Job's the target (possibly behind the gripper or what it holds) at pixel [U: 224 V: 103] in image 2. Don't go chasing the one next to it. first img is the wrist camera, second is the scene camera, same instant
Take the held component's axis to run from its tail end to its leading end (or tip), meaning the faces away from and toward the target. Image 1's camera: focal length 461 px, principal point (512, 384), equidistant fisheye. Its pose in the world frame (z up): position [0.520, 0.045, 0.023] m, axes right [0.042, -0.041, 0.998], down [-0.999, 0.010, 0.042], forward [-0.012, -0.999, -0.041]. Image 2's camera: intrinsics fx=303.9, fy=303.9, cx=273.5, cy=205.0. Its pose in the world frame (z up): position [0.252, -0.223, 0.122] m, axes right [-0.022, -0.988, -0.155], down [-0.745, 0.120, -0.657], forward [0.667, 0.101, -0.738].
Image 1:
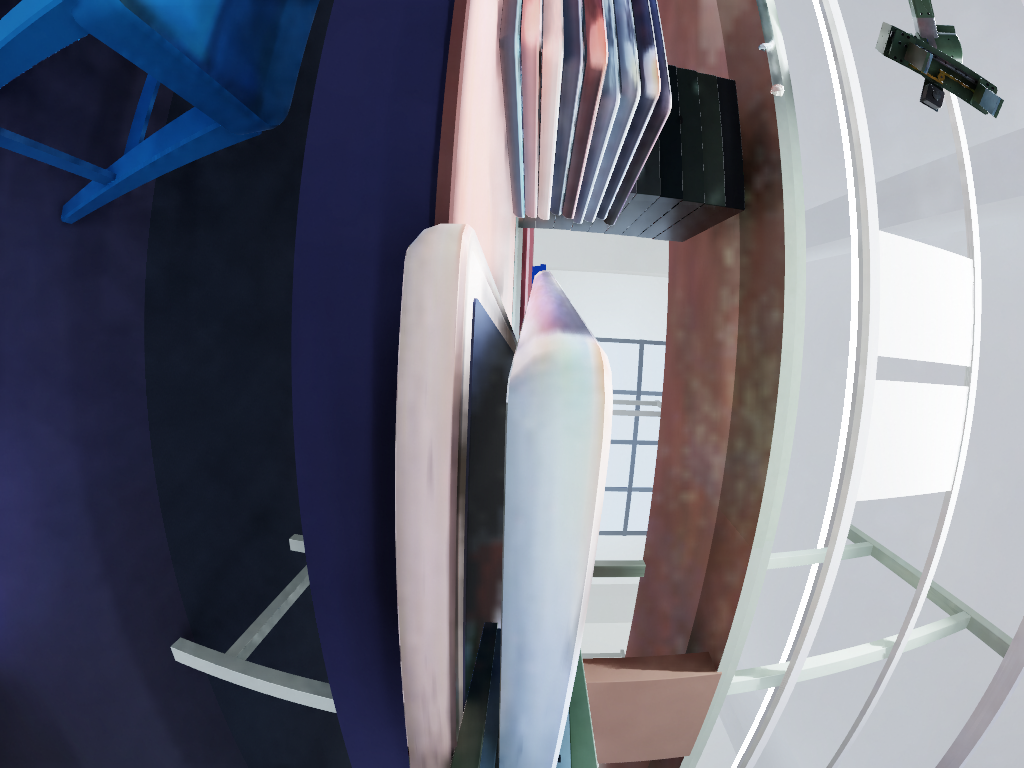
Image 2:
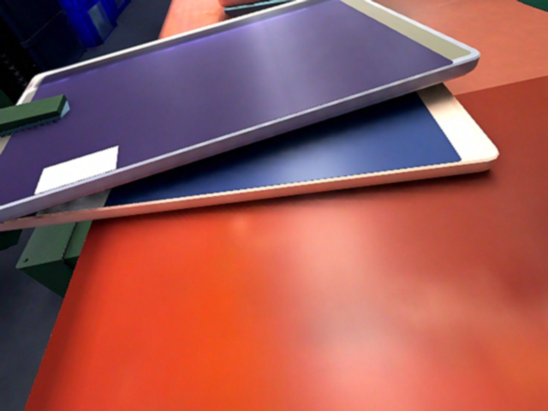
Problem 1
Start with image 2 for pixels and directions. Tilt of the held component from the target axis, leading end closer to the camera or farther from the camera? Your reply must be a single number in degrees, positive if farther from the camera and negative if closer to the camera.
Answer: -0.1
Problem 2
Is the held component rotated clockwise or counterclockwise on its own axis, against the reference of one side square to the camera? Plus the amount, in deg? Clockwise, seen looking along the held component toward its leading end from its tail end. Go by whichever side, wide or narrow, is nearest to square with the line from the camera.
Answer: 0.7° counterclockwise
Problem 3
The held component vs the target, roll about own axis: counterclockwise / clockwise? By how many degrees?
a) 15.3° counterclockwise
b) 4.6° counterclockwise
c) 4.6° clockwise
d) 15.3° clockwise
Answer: a
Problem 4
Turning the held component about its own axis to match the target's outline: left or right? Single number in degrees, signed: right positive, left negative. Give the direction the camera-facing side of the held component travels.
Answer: -15.3
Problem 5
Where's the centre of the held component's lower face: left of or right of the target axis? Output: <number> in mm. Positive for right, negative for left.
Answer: -3.6
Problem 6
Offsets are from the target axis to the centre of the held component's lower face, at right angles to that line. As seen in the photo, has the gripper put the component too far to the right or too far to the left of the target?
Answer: It has put it too far to the left.
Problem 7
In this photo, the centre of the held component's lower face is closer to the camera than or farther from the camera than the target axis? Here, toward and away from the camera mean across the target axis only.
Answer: farther
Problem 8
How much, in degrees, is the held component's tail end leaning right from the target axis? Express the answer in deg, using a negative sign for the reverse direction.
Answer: -0.5
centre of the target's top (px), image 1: (503, 509)
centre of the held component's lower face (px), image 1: (523, 481)
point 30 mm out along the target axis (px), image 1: (564, 512)
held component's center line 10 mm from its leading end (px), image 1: (545, 482)
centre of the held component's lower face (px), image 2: (212, 82)
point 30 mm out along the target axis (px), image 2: (212, 62)
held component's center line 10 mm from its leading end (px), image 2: (208, 68)
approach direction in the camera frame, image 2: [0.16, 0.66, 0.74]
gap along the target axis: 9.5 mm
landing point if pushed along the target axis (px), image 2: (216, 94)
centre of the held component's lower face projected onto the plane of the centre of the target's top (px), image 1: (503, 480)
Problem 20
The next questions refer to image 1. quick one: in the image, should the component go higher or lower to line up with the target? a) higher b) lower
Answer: b
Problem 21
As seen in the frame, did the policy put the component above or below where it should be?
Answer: Above
